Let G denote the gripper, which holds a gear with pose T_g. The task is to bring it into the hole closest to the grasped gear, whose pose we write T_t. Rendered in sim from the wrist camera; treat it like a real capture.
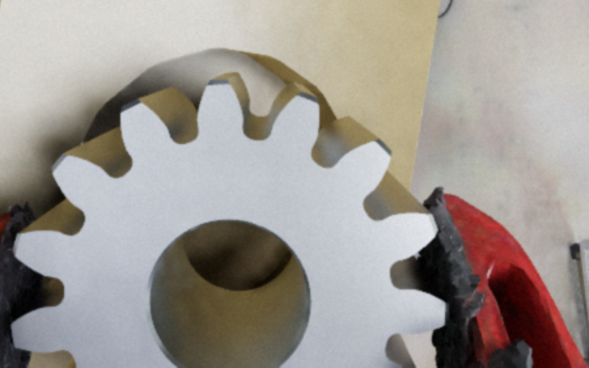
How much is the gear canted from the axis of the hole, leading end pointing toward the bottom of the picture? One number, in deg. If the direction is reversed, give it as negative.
3

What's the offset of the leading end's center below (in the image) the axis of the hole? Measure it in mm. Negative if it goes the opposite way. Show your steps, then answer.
Leading end at [239, 232], hole at [221, 200]
Gap along the axis ≈ 8.8 mm
Pushed straight in, it lands at [218, 215]
Its miss has a component of 14.5 px toward the bottom of the picture
Scale that way ≈ 6.82 px/mm
Offset = 14.5 / 6.82 = 2.1 mm
Answer: 2.1

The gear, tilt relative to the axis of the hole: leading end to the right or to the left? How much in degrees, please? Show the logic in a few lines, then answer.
Leading end at [239, 232]
20 mm back along its center line: [231, 283]
If it were straight, that would be at [304, 287]
The difference has a component of 68.2 px to the left
At about 8.97 px/mm, that's 68.2 / 8.97 = 7.6 mm
Its rear end leans asin(7.6 / 20) = 22° that way, so its leading end points to the right
Answer: Right, 22 degrees
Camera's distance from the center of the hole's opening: 10.1 cm
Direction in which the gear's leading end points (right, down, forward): [-0.01, 0.00, 1.00]
